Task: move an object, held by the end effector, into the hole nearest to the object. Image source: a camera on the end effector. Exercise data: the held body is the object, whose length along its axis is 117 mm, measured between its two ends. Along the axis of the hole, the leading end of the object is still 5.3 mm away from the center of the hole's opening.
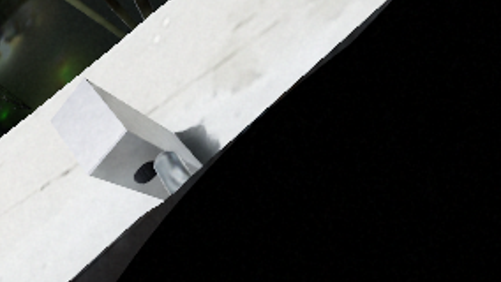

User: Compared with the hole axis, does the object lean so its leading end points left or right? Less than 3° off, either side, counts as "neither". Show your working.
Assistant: Leading end at [164, 158]
10 mm back along its center line: [177, 178]
If it were straight, that would be at [181, 178]
The difference has a component of 3.4 px left
At about 3.19 px/mm, that's 3.4 / 3.19 = 1.1 mm
Its tail end leans asin(1.1 / 10) = 6° that way, so its leading end points right
Answer: right
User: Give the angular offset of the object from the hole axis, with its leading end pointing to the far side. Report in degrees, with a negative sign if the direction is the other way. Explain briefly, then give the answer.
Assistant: If it were straight, the object would be seen about 55° from end-on
It's seen about 47° from end-on
Its tail end leans 55 - 47 = 8° to the near side, so its leading end points to the far side
Answer: 8
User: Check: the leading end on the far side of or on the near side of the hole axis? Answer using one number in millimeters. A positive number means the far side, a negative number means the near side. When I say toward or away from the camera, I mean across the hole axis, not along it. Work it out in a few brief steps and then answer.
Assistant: Leading end at [164, 158], hole at [147, 172]
Gap along the axis ≈ 5.3 mm
Pushed straight in, it lands at [156, 148]
Its miss has a component of 13.6 px to the near side
Scale that way ≈ 1.77 px/mm
Offset = 13.6 / 1.77 = 7.7 mm
Answer: -7.7
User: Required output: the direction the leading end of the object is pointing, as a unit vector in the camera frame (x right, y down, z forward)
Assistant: [-0.46, -0.71, 0.54]
